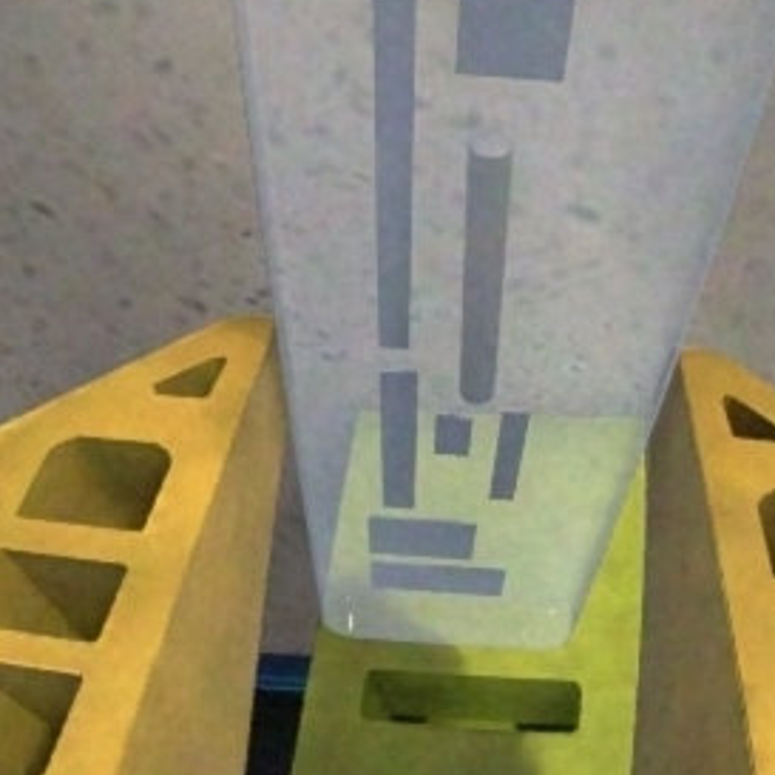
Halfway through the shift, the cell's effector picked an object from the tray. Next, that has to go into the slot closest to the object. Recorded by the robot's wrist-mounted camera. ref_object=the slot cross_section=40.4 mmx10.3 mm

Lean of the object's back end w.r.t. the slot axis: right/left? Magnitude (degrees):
right, 8°

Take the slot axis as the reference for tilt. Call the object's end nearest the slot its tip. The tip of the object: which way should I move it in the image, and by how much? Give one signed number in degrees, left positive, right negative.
-8°

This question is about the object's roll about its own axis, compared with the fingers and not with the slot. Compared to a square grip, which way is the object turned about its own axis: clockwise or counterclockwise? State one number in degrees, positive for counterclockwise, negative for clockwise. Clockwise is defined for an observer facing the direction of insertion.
2

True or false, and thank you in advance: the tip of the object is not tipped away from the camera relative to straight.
False

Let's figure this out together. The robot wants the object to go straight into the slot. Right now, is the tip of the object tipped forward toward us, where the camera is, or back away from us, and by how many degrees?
Back away from us, 4 degrees.

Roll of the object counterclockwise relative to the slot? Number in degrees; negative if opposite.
3
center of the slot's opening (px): (470, 701)
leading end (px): (447, 626)
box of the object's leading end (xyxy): [333, 597, 558, 654]
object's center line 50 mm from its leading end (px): (463, 464)
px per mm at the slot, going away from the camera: 5.1
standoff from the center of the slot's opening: 0.0367 m
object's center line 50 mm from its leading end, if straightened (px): (398, 454)
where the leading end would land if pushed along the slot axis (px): (468, 702)
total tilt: 8°
